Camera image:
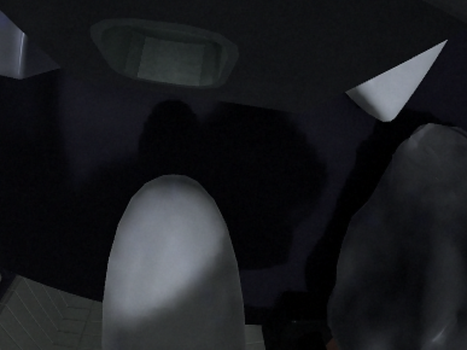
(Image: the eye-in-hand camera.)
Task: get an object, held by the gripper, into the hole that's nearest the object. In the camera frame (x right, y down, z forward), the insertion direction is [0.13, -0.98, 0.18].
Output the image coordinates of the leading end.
(173, 175)

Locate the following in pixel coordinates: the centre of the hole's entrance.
(165, 61)

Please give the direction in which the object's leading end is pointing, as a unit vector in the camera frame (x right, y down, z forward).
[0.01, -0.99, 0.16]

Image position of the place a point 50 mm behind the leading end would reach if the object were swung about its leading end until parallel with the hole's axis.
(153, 335)

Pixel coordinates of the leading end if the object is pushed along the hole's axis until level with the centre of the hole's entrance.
(188, 75)

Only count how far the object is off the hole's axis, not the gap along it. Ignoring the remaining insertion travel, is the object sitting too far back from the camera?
Yes.

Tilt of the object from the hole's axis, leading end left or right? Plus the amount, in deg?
Left, 7°
